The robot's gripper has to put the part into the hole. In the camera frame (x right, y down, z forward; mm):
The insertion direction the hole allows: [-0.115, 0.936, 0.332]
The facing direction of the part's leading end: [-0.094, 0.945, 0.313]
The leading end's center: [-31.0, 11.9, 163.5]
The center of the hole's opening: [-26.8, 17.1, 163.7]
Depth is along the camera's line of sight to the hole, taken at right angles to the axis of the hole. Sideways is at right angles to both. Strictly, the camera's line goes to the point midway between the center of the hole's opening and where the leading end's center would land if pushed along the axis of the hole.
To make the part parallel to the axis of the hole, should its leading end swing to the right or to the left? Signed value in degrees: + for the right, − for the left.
-1
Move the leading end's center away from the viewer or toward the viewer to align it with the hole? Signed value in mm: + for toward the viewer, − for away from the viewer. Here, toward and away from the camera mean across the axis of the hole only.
2.2
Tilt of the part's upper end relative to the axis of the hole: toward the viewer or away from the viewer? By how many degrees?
1° away
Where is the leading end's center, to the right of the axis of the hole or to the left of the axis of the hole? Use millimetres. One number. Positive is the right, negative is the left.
-4.5
